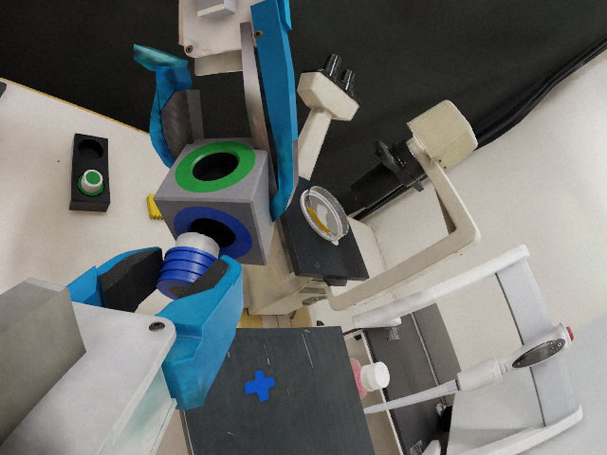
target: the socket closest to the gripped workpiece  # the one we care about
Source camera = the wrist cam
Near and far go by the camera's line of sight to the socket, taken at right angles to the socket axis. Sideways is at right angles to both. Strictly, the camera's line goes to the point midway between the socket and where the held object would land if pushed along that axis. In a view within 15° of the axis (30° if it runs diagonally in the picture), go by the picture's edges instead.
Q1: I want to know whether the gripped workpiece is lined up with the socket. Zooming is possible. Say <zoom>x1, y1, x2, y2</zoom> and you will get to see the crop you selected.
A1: <zoom>150, 200, 280, 330</zoom>
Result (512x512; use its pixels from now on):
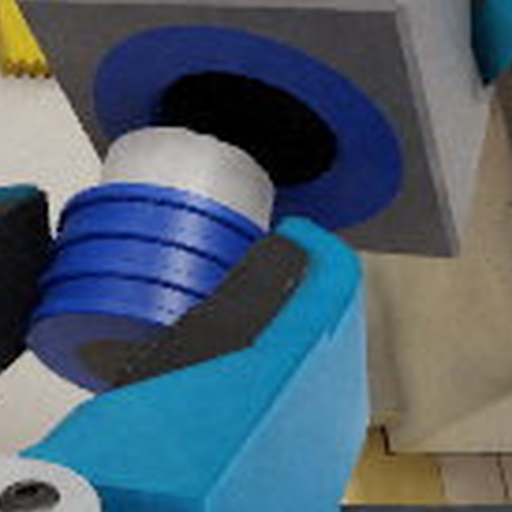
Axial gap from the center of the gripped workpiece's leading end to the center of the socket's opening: 3 mm

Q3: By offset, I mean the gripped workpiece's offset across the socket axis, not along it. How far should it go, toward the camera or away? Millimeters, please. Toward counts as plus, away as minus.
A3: +12 mm
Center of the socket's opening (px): (243, 139)

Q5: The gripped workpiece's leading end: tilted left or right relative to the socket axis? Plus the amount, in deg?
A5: Left, 5°

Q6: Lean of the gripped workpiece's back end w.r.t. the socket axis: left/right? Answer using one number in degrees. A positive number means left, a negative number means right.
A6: -5
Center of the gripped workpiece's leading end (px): (190, 175)
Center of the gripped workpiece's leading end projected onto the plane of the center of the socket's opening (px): (196, 161)

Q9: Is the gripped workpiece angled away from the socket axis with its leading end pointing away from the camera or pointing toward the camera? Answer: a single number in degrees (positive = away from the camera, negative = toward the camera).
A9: -1

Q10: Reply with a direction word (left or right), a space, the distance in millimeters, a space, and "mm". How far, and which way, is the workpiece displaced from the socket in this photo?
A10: left 7 mm

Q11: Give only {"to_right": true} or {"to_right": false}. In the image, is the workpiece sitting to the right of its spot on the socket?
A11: {"to_right": false}
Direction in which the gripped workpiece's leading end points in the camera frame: [0.02, -0.80, 0.60]
